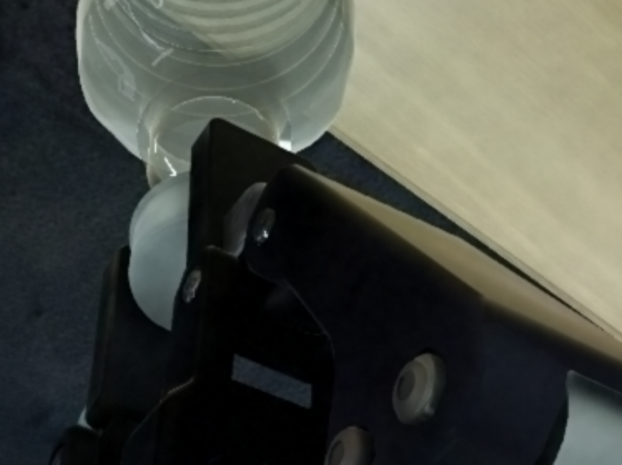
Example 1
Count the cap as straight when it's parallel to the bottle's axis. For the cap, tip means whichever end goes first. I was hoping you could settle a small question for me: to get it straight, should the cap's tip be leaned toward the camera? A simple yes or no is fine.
Yes
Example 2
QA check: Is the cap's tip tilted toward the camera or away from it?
The tip is tilted 3° away from the camera.
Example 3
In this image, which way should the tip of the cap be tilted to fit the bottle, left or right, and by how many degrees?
Left, 3 degrees
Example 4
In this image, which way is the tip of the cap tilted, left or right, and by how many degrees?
Right, 3 degrees
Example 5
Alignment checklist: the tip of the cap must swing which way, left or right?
left
